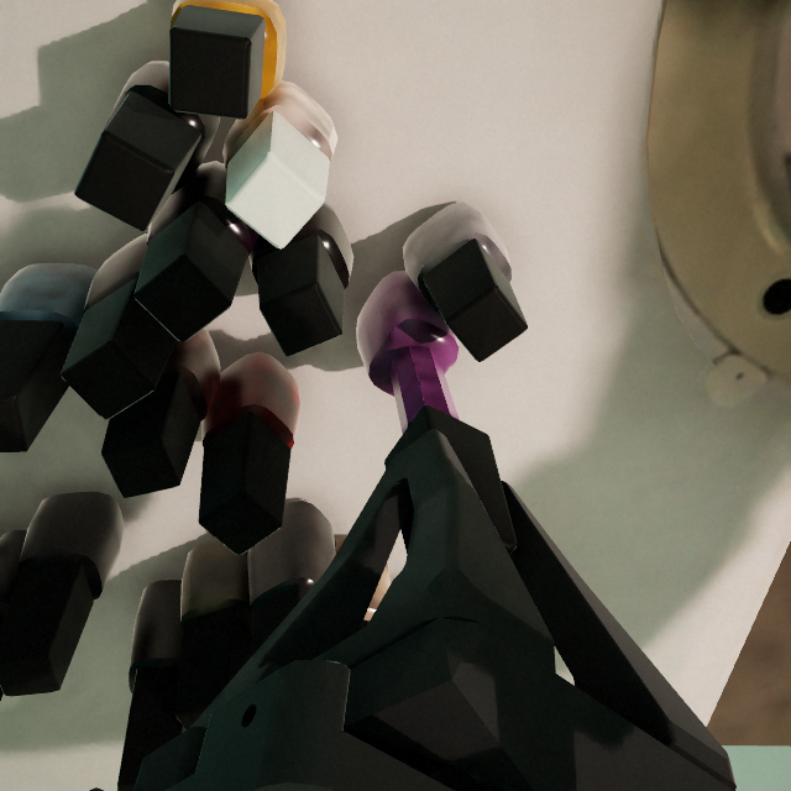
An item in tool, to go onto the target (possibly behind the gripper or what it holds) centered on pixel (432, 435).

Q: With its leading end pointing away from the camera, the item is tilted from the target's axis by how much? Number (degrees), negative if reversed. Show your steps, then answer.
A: If it were straight, the item would be seen about 35° from end-on
It's seen about 35° from end-on
Its tail end leans 35 - 35 = 0°
Answer: 0
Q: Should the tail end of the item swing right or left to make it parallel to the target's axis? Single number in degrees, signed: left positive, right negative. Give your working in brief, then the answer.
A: Leading end at [436, 449]
10 mm back along its center line: [442, 473]
If it were straight, that would be at [443, 473]
The difference has a component of 0.3 px left
At about 4.27 px/mm, that's 0.3 / 4.27 = 0.1 mm
Its tail end leans asin(0.1 / 10) = 1° that way, so its leading end points right
Answer: -1
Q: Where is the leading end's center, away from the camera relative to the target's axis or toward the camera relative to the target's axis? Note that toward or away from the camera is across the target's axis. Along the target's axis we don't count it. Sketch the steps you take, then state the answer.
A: Leading end at [436, 449], target at [432, 435]
Gap along the axis ≈ 8.7 mm
Pushed straight on, it lands at [431, 430]
Its miss has a component of 4.9 px toward the camera
Scale that way ≈ 3.27 px/mm
Offset = 4.9 / 3.27 = 1.5 mm
Answer: toward
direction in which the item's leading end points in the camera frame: [-0.10, -0.50, 0.86]
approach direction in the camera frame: [-0.10, -0.50, 0.86]
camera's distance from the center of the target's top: 20.6 cm
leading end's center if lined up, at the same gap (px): [438, 454]
